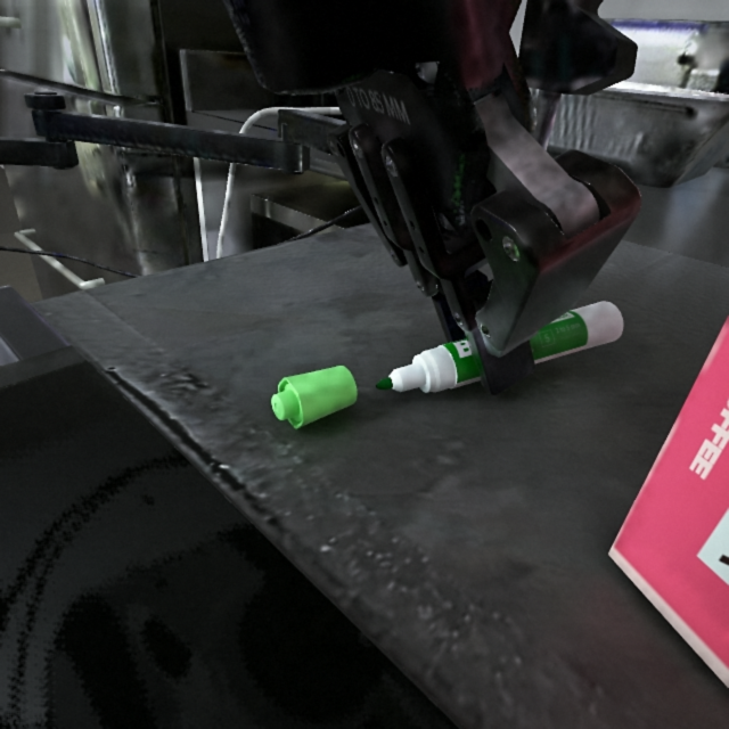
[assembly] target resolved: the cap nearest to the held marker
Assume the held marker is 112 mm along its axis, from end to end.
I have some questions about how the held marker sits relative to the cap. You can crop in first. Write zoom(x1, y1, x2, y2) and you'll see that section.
zoom(320, 320, 460, 460)
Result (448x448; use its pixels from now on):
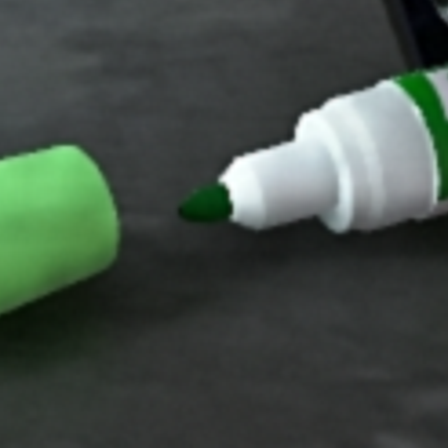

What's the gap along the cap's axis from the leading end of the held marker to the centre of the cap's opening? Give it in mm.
12.3 mm

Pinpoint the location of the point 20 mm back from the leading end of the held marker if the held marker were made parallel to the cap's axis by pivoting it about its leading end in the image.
(308,168)

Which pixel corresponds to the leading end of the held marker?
(180,213)

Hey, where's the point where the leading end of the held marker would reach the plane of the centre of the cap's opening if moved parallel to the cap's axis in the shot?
(95,242)

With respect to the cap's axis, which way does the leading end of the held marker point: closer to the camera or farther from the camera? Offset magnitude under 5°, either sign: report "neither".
Farther

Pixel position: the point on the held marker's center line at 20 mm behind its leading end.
(329,170)

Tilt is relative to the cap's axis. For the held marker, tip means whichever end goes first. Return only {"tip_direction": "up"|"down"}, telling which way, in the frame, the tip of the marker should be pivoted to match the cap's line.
{"tip_direction": "down"}

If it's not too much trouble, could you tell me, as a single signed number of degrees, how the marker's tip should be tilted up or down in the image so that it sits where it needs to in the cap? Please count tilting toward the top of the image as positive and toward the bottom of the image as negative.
-3°

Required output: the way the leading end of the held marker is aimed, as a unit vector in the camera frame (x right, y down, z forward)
[-0.93, 0.25, -0.28]

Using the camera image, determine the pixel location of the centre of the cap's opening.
(82,208)
